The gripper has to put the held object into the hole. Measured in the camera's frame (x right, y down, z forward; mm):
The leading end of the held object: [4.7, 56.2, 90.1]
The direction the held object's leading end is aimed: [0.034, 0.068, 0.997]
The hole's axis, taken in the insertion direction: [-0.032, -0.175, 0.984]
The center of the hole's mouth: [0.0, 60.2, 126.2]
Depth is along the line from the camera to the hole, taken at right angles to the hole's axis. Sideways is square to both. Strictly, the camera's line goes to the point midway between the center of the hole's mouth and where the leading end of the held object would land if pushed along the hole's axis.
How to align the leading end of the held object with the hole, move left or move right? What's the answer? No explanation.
Left

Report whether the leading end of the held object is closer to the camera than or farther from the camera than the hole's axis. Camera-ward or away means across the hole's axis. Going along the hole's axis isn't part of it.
Closer

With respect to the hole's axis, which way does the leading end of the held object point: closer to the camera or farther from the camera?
Farther

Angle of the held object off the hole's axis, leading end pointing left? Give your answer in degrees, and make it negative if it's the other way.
-2.7
